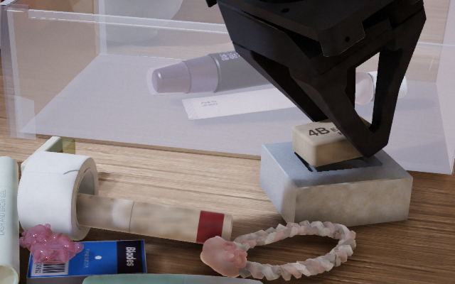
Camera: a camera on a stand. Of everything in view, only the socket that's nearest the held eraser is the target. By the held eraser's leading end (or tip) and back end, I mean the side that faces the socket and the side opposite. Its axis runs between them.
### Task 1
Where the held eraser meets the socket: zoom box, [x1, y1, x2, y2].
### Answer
[250, 50, 410, 210]
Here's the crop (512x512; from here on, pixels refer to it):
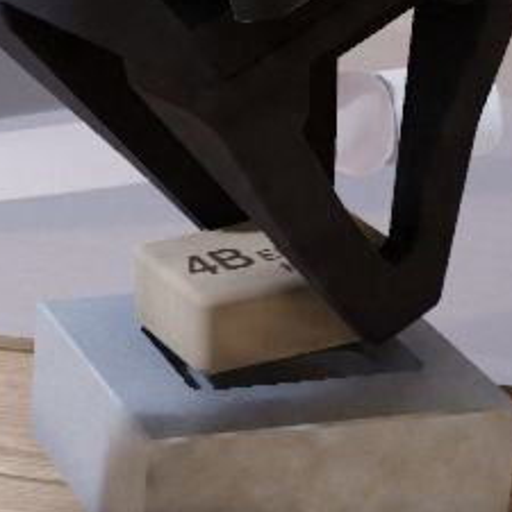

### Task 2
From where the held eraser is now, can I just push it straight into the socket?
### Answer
No. Tilt the held eraser's back end 3.8 deg to the right and 2.2 deg away from the viewer, pivoting on its leading end. Twist it 6.5 deg clockwise, as seen from its back end. Shift the held eraser 2 mm to the right and 2 mm toward the viewer. Then push it straight in.

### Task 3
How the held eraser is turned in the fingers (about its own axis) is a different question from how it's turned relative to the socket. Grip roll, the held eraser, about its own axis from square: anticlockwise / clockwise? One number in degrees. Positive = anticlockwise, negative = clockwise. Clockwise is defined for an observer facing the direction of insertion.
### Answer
-9.7

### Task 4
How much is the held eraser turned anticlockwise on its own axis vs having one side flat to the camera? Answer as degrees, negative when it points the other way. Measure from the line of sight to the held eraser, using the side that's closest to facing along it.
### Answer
29.3
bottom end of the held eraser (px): (271,325)
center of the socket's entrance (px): (281,346)
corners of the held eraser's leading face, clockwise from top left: (128,319), (337,273), (415,331), (199,380)
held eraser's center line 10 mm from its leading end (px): (272,269)
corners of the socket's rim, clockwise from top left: (136,324), (362,304), (430,369), (193,391)
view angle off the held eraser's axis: 64.2 deg
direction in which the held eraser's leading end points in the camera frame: [0.04, 0.90, 0.42]
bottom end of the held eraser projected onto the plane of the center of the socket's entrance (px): (269,340)
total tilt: 4.4 deg
